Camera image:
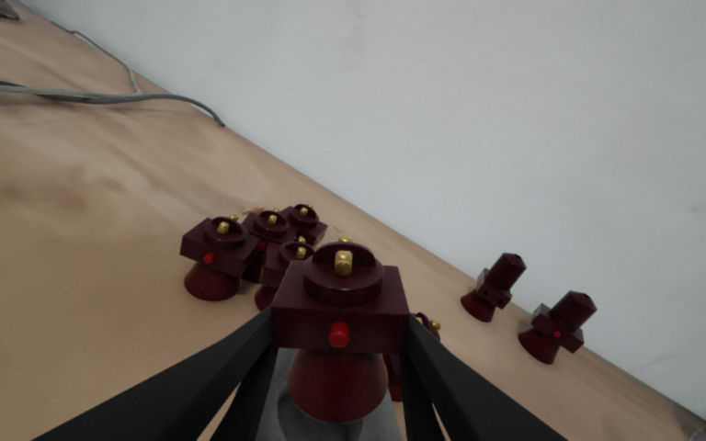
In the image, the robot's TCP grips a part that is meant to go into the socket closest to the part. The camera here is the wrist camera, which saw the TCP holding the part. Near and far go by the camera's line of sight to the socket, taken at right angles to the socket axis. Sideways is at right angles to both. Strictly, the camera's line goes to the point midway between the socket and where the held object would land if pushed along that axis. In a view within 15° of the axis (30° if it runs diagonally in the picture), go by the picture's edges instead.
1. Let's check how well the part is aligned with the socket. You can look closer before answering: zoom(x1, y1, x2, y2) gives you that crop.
zoom(220, 91, 570, 441)
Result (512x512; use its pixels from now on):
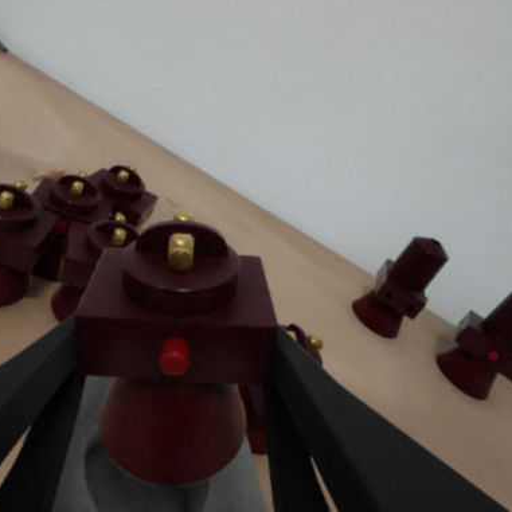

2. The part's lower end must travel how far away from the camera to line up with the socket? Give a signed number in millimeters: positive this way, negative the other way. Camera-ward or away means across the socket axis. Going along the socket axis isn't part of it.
+6.1

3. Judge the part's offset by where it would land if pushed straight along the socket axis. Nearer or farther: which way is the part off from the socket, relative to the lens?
Nearer

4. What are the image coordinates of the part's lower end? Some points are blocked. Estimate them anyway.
[173, 414]

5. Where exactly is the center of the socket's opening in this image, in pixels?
[149, 463]

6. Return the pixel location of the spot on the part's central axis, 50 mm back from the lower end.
[180, 270]

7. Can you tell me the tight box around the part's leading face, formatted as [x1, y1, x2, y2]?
[98, 361, 246, 488]

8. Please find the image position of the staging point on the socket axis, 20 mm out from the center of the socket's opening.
[169, 429]

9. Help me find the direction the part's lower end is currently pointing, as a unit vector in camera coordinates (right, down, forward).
[-0.06, 0.94, 0.35]

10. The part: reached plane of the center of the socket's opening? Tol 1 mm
No

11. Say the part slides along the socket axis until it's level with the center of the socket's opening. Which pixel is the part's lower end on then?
[136, 475]
